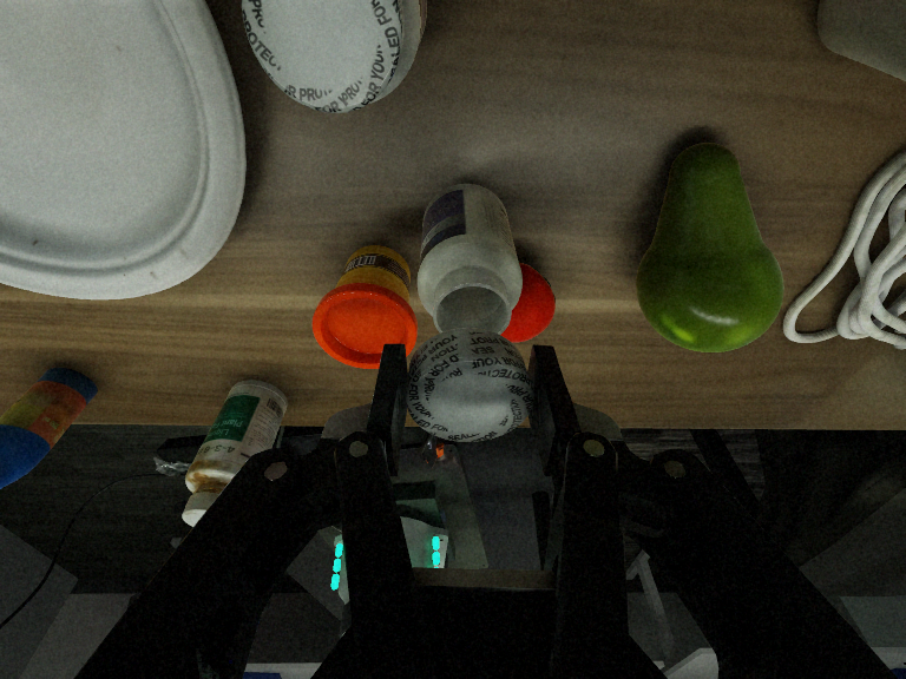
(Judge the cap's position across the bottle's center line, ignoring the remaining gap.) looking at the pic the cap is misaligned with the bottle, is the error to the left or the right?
to the left
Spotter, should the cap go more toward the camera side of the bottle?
No
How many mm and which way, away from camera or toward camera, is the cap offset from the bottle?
2.0 mm toward the camera.
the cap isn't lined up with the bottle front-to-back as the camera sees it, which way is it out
forward, toward the camera
